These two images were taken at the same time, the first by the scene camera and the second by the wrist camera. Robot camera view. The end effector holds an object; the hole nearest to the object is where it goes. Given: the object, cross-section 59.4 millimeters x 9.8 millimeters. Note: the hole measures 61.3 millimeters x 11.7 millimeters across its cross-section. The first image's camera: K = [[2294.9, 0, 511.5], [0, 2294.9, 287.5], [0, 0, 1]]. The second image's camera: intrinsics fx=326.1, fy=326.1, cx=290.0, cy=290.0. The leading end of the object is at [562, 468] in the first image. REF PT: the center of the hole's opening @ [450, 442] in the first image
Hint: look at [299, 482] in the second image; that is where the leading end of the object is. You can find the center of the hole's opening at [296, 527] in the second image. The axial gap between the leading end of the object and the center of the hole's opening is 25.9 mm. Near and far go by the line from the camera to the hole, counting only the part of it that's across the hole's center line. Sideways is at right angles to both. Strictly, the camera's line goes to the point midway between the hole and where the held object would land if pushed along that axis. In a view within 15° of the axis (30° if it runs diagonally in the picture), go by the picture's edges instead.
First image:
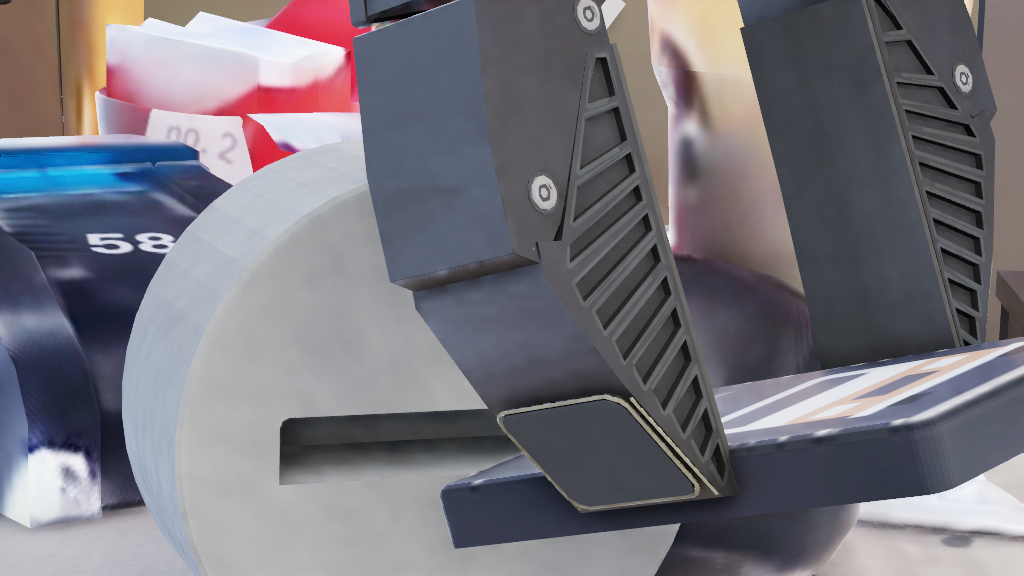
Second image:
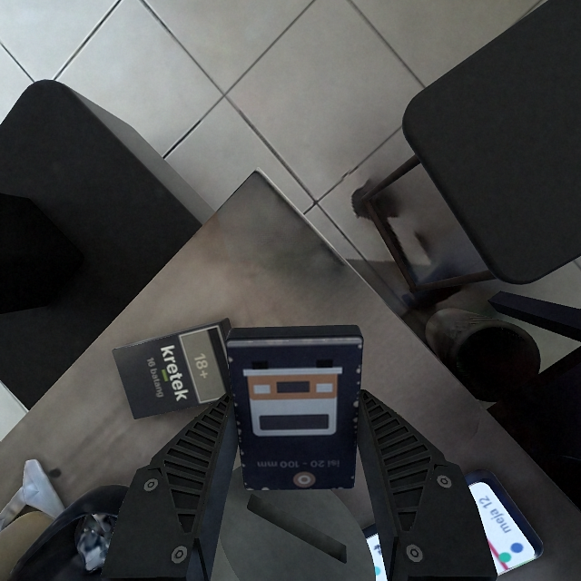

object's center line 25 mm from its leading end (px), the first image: [674, 452]
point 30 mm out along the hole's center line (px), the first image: [509, 483]
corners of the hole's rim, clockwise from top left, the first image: [280, 418], [613, 402], [610, 465], [279, 485]
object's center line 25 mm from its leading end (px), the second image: [298, 449]
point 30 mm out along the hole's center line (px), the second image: [320, 485]
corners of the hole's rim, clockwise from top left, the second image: [251, 493], [346, 545], [346, 564], [245, 508]
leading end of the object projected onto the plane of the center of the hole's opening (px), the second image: [279, 519]
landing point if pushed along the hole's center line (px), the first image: [508, 434]

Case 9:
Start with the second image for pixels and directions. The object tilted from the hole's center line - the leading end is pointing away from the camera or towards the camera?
away

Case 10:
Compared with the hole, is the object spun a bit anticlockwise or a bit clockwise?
anticlockwise

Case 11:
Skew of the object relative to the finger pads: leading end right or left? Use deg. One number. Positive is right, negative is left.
0

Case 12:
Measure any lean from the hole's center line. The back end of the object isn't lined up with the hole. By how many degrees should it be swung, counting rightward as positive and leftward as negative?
+19°

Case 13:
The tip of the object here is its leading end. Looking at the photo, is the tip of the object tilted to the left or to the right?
To the right.
